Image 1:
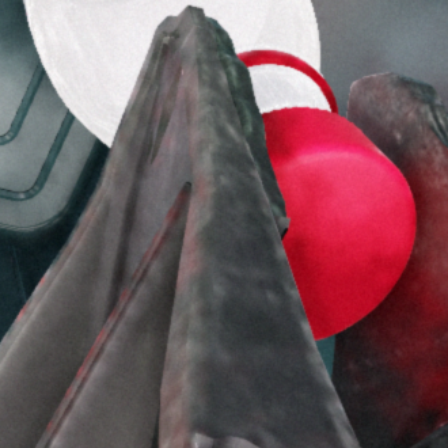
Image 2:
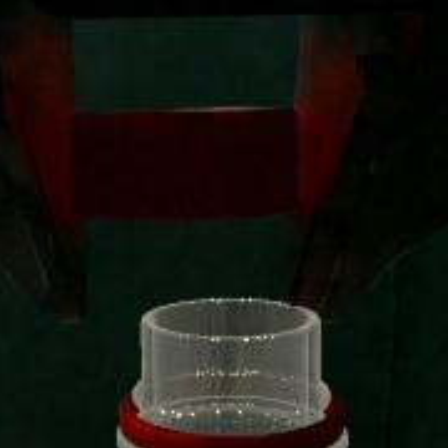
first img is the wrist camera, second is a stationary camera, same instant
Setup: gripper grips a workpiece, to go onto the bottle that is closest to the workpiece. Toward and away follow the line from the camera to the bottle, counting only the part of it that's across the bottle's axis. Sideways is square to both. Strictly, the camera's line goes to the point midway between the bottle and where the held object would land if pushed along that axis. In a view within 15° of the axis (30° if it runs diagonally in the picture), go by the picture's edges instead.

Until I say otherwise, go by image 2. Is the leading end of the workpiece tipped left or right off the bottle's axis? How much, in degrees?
0 degrees

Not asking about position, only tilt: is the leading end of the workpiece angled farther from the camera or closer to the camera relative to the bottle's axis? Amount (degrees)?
closer, 1 degree

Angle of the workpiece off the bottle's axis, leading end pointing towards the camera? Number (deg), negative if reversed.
1
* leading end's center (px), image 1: [284, 204]
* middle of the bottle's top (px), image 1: [282, 169]
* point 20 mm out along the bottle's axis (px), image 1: [329, 231]
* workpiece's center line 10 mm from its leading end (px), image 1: [309, 238]
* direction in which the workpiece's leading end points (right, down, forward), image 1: [-0.38, -0.33, 0.86]
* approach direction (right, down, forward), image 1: [-0.37, -0.35, 0.86]
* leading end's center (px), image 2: [183, 207]
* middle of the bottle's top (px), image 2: [229, 316]
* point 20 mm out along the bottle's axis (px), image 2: [228, 173]
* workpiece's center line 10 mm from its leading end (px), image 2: [182, 134]
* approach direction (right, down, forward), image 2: [0.03, 0.99, 0.17]
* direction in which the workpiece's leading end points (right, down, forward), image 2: [0.03, 0.99, 0.14]
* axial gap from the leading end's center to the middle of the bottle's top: 15 mm
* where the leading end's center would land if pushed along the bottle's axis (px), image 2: [185, 316]
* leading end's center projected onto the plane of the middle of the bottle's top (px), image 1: [252, 158]

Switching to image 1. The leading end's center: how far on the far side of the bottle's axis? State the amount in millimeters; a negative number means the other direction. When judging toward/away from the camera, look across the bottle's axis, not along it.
-5

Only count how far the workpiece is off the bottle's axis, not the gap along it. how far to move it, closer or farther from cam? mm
farther, 5 mm
